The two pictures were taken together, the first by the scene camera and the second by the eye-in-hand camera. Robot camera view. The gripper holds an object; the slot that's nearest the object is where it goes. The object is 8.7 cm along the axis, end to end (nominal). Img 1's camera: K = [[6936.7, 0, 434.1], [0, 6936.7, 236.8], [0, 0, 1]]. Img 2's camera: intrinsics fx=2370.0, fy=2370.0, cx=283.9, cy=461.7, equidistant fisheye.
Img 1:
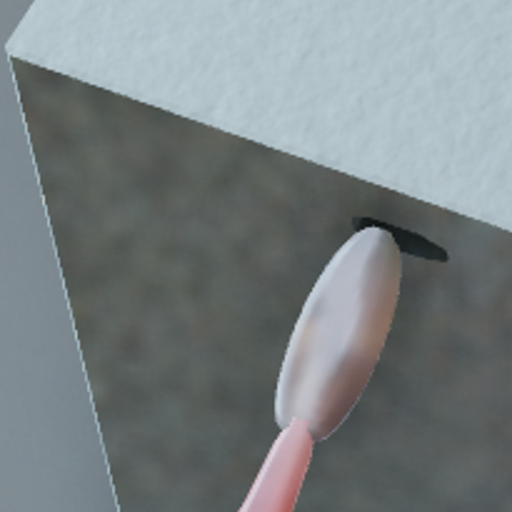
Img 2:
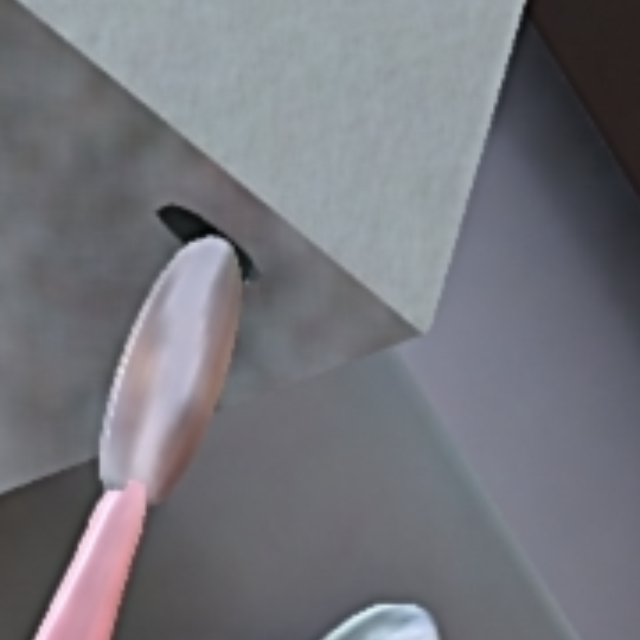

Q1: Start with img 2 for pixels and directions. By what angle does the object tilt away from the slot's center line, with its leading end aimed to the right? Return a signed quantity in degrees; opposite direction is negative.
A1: 0
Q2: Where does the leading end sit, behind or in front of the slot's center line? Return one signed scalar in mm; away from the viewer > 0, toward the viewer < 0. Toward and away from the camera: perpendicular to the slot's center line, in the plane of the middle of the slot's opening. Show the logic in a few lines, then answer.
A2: Img 2: leading end at (218, 244), slot at (210, 244)
Img 1: leading end at (380, 233), slot at (399, 239)
Let g be the gap along the axis, d the offset away from img 2's camera, and s the offset to the right in img 2
s ≈ 0.5 mm
In img 2 it looks -0.2 mm out along the axis: 0.82 g + 0.58 d = -0.2
In img 1 it looks -1.4 mm across the axis (right is positive): 0.8 d + 0.59 s = -1.4
Solving: g = 1.3 mm, d = -2.1 mm
=> -2.1
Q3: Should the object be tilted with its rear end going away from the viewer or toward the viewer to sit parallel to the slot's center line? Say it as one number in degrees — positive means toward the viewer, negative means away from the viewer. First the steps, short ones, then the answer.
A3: Leading end at (218, 244)
20 mm back along its center line: (104, 555)
If it were straight, that would be at (115, 532)
The difference has a component of 31.2 px away from the viewer
At about 8.52 px/mm, that's 31.2 / 8.52 = 3.7 mm
Its rear end leans asin(3.7 / 20) = 11° that way, so its leading end points toward the viewer
=> 11
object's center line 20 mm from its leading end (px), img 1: (280, 480)
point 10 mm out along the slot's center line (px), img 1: (335, 346)
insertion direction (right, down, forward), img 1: [0.45, -0.75, 0.49]
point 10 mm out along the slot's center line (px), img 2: (160, 379)
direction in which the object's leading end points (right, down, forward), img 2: [0.30, -0.89, 0.35]
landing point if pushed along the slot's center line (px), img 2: (225, 227)
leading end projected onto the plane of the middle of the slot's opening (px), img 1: (389, 219)
